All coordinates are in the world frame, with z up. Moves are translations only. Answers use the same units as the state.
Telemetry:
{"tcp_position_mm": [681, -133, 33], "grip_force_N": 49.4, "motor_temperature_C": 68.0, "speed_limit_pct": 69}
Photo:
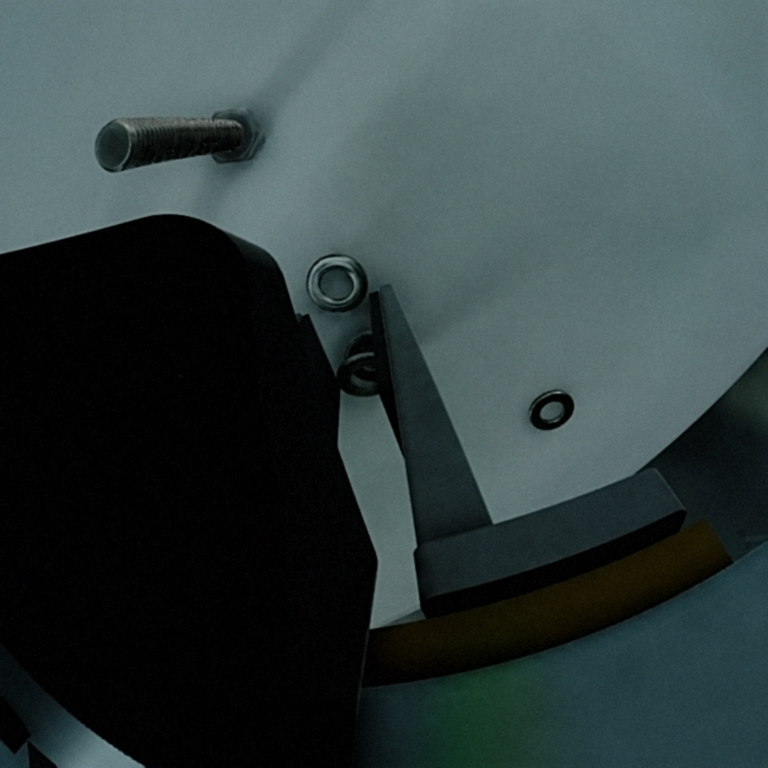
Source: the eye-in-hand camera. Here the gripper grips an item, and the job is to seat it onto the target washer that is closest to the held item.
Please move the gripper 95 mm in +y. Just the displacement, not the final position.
[0, 95, 0]
